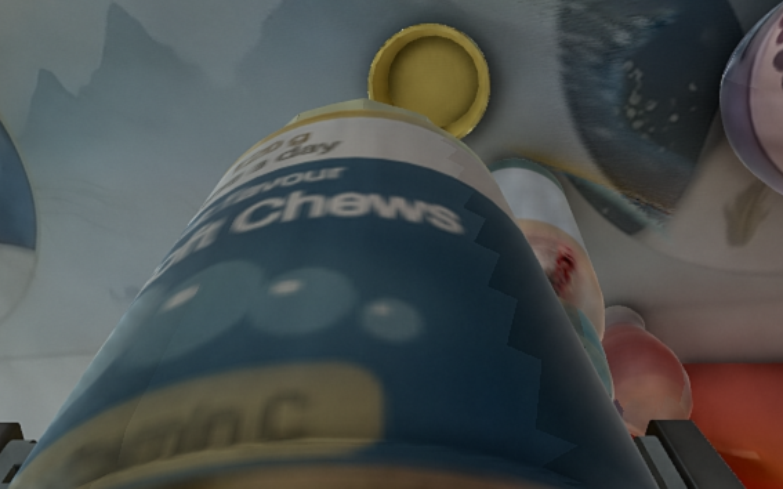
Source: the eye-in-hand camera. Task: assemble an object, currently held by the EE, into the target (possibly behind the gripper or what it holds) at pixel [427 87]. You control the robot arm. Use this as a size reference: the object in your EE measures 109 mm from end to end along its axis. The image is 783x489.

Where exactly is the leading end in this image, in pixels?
[361, 207]
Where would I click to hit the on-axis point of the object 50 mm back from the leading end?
[355, 361]
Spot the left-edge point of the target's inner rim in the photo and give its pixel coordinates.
[372, 86]
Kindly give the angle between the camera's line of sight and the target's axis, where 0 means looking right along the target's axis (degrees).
11°
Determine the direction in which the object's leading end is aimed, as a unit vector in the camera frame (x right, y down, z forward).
[-0.06, -0.37, 0.93]
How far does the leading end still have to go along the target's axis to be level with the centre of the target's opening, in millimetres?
Hard to tell when looking along the axis: roughly 132 to 159 mm. A side view would help.
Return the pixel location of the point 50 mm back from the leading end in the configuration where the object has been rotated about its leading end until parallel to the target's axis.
[277, 326]
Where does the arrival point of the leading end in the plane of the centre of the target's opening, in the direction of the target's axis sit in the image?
[432, 106]
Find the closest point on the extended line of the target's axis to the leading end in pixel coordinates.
[350, 169]
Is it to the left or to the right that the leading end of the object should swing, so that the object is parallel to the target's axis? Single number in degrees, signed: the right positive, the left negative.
13
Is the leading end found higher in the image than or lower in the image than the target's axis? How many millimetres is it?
Lower, 9 mm
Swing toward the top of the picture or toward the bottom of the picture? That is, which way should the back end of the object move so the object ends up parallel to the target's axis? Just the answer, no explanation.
Up
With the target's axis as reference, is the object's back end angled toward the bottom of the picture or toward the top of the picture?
Down
